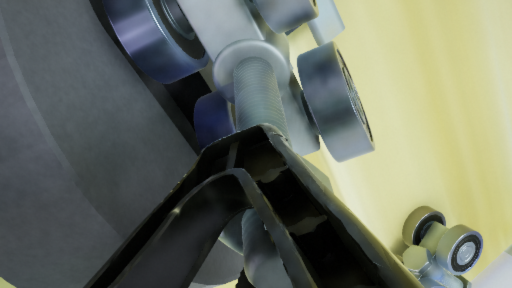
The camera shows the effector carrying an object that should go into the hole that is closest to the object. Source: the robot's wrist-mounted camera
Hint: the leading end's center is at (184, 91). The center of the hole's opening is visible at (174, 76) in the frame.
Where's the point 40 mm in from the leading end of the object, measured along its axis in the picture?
(306, 38)
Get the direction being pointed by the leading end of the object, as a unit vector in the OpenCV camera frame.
[-0.89, 0.34, 0.29]
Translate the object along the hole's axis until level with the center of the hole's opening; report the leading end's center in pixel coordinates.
(180, 93)
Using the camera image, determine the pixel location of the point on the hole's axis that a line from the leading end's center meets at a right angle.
(178, 74)
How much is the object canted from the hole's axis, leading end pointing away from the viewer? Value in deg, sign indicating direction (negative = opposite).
-1
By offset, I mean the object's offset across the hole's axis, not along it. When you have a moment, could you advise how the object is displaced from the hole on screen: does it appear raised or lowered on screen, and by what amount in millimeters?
Lowered, 5.3 mm
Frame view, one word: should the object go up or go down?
up
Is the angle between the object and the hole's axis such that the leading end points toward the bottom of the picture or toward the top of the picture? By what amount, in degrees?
up, 1°
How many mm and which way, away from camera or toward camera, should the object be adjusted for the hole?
1.9 mm away from the camera.
